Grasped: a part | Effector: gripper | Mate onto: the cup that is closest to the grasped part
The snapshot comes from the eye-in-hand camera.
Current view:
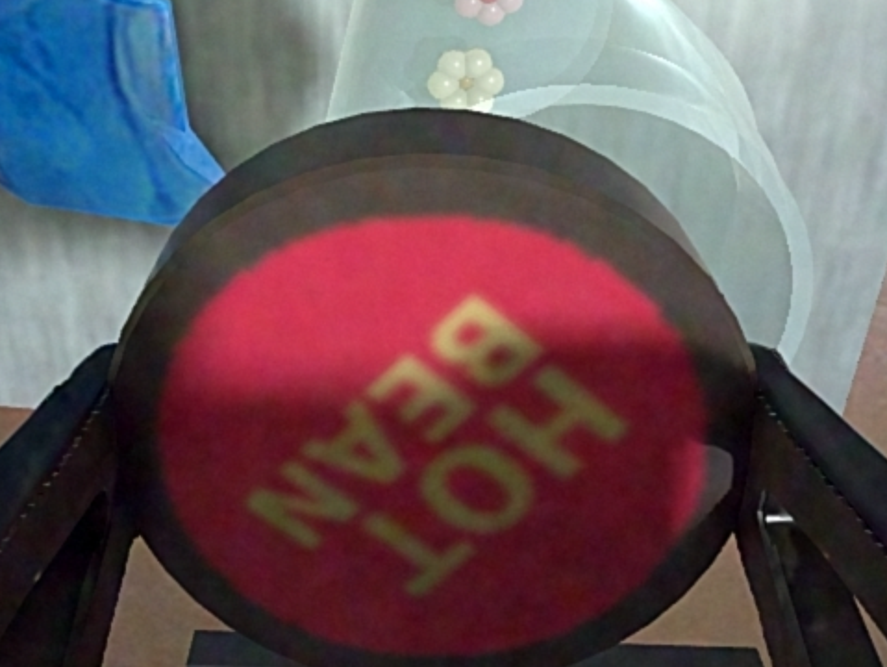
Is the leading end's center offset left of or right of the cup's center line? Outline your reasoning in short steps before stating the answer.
Leading end at [427, 376], cup at [568, 302]
Gap along the axis ≈ 6.0 mm
Pushed straight on, it lands at [426, 341]
Its miss has a component of 146.5 px left
Scale that way ≈ 7.86 px/mm
Offset = 146.5 / 7.86 = 18.6 mm
Final answer: left
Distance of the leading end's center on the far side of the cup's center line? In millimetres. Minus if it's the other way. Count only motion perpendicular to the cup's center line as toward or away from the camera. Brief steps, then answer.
Leading end at [427, 376], cup at [568, 302]
Gap along the axis ≈ 6.0 mm
Pushed straight on, it lands at [426, 341]
Its miss has a component of 23.2 px away from the camera
Scale that way ≈ 6.52 px/mm
Offset = 23.2 / 6.52 = 3.6 mm
Final answer: +3.6
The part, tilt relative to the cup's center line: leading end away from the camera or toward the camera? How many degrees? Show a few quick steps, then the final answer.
If it were straight, the part would be seen about 43° from end-on
It's seen about 42° from end-on
Its rear end leans 43 - 42 = 1° toward the camera, so its leading end points away from the camera
Final answer: away, 1 deg
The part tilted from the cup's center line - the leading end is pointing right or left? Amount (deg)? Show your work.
Leading end at [427, 376]
10 mm back along its center line: [429, 443]
If it were straight, that would be at [428, 445]
The difference has a component of 0.8 px right
At about 9.04 px/mm, that's 0.8 / 9.04 = 0.1 mm
Its rear end leans asin(0.1 / 10) = 1° that way, so its leading end points left
Final answer: left, 1 deg
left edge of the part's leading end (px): [144, 407]
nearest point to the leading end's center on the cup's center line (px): [578, 336]
